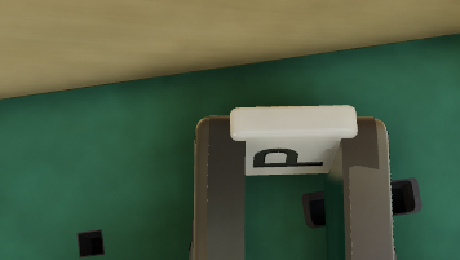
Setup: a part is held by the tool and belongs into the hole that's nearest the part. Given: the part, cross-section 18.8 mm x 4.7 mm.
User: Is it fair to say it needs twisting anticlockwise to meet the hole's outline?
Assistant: Yes

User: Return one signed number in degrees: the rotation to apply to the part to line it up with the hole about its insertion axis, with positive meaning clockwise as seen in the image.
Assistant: -6

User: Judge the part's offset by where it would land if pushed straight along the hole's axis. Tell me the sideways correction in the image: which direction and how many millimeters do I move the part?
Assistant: Right, 15.0 mm

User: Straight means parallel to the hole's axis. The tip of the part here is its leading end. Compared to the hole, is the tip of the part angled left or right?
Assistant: Left.

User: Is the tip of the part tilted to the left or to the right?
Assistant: The tip is tilted to the left.

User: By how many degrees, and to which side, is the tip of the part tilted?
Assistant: 3° to the left

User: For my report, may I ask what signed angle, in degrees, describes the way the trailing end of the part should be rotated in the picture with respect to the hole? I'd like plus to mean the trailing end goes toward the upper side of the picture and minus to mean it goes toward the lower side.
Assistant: -10°

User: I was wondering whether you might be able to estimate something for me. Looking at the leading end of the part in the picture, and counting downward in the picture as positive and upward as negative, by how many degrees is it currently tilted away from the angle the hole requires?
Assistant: +10°

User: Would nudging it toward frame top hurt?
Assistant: Yes

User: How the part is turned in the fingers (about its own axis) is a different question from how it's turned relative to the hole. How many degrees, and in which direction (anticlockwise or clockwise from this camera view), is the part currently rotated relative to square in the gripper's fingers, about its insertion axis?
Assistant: 2°, anticlockwise
